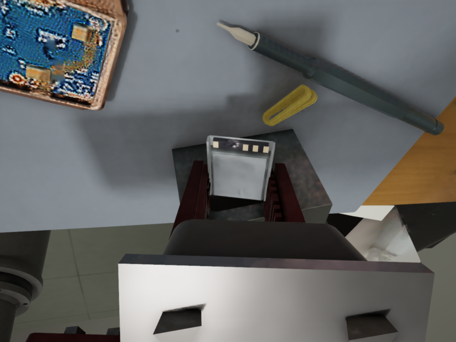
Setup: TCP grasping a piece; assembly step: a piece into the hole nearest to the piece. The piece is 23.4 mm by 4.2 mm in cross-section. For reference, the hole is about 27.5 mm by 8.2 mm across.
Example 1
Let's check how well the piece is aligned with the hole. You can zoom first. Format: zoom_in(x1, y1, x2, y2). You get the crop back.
zoom_in(150, 100, 290, 240)
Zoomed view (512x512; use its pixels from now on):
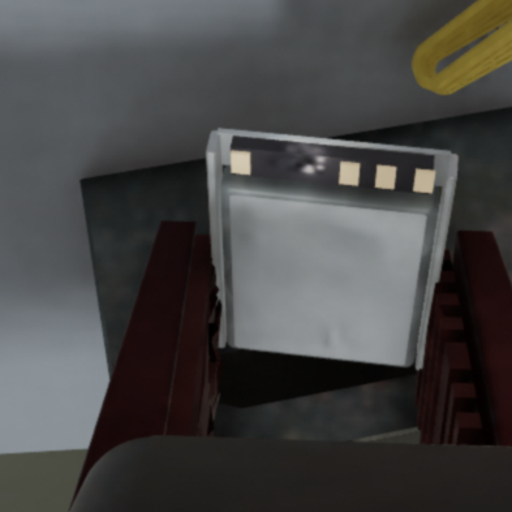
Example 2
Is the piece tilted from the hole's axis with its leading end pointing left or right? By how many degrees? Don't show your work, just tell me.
2° left
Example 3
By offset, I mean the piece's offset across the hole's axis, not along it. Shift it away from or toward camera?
Away
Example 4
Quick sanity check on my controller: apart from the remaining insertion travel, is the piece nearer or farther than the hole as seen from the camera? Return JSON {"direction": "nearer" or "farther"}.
{"direction": "nearer"}
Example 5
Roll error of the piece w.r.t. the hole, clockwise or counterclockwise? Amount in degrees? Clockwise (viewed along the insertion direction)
20° clockwise
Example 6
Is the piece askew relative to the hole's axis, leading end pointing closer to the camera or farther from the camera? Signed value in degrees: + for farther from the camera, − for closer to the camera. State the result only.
0
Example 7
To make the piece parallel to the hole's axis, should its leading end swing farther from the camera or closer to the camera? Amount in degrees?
0°
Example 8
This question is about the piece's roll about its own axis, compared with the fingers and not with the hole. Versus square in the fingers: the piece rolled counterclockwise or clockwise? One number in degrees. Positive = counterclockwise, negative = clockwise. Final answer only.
-6
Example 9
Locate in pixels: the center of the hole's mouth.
[323, 363]
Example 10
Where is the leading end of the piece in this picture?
[320, 351]
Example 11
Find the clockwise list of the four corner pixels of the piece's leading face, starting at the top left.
[221, 326], [425, 349], [423, 376], [215, 353]
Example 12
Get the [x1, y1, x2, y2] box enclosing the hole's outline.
[204, 316, 443, 413]
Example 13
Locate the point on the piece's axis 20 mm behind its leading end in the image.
[327, 232]
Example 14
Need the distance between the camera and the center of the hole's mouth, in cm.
14.1 cm
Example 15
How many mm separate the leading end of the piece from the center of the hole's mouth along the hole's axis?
7.5 mm
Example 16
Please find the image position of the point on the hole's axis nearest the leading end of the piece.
[323, 324]
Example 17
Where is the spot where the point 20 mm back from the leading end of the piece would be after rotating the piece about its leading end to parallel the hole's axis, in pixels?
[321, 232]
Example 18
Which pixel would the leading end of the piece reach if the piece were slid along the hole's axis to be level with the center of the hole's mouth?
[320, 389]
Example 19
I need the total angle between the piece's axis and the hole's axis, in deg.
2
